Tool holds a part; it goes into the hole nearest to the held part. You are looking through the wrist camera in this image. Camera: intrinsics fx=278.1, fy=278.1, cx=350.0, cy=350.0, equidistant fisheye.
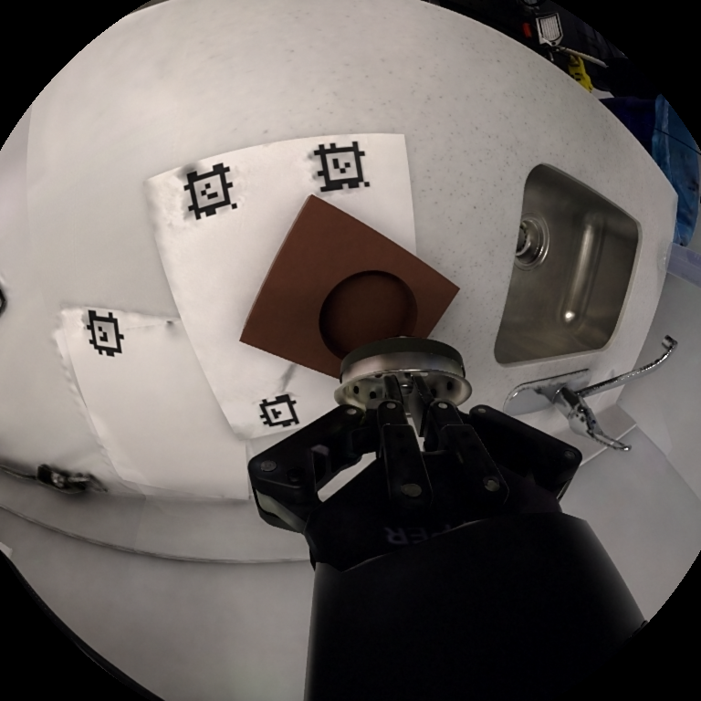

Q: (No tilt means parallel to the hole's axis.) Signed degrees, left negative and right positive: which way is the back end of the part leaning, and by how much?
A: -12.6°
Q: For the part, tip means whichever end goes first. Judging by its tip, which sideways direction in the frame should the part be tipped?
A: Left
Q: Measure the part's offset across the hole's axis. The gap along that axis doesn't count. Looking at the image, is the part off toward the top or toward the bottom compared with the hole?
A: It's off toward the bottom of the image.
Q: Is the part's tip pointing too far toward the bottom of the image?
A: No
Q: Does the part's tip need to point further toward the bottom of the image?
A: Yes
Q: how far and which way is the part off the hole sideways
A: 8.6 mm right
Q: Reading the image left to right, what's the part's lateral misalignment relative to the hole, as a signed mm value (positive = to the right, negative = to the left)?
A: +8.6 mm
